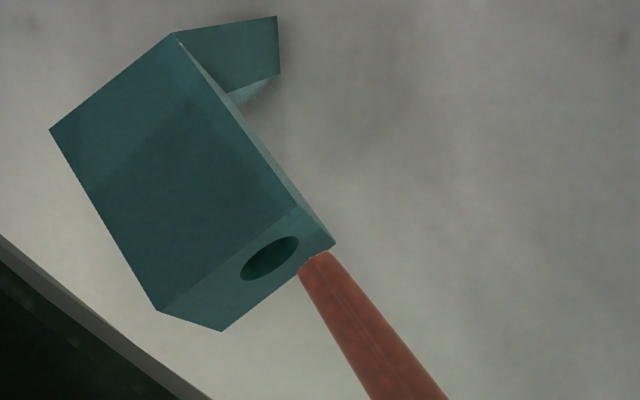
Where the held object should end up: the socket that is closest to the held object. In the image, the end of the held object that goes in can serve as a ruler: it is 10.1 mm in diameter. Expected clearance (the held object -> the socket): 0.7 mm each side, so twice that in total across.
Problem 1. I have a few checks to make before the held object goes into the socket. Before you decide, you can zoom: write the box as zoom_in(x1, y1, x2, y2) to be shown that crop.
zoom_in(110, 30, 480, 400)
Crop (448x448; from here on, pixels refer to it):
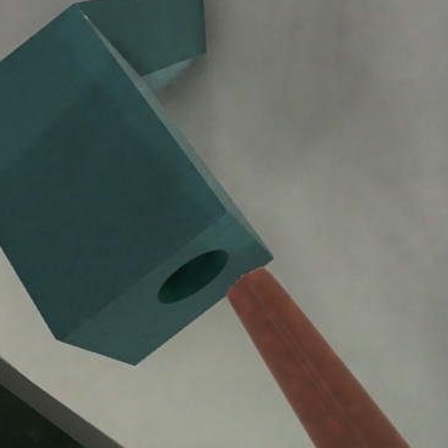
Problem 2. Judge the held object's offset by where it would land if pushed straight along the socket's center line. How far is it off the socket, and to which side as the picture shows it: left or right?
5.4 mm to the right
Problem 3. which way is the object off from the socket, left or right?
right
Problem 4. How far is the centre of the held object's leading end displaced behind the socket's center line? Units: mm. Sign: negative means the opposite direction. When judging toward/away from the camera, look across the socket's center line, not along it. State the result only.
-8.4
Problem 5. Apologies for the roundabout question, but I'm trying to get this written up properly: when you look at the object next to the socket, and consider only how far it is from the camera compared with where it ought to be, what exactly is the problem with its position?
It's too close to the camera
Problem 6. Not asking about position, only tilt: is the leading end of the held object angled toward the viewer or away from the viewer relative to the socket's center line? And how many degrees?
Toward, 8.9 degrees
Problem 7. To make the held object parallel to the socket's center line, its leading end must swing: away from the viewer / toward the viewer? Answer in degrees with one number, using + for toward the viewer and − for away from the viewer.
-8.9
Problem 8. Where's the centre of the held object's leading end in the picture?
[241, 274]
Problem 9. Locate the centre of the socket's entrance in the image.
[193, 277]
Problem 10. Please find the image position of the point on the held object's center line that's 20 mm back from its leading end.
[334, 409]
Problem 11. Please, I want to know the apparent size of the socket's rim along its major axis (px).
84 px
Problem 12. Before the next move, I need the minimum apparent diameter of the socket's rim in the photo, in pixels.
30 px
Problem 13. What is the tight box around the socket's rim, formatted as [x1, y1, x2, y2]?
[157, 249, 228, 303]
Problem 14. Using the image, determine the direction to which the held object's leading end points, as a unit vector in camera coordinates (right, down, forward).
[-0.56, -0.79, 0.24]
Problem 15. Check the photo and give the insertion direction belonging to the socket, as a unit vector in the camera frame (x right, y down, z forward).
[-0.56, -0.74, 0.38]
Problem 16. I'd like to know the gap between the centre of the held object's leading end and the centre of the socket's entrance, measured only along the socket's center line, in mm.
6.8 mm
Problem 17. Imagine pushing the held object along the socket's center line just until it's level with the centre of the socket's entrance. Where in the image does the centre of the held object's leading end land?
[212, 234]
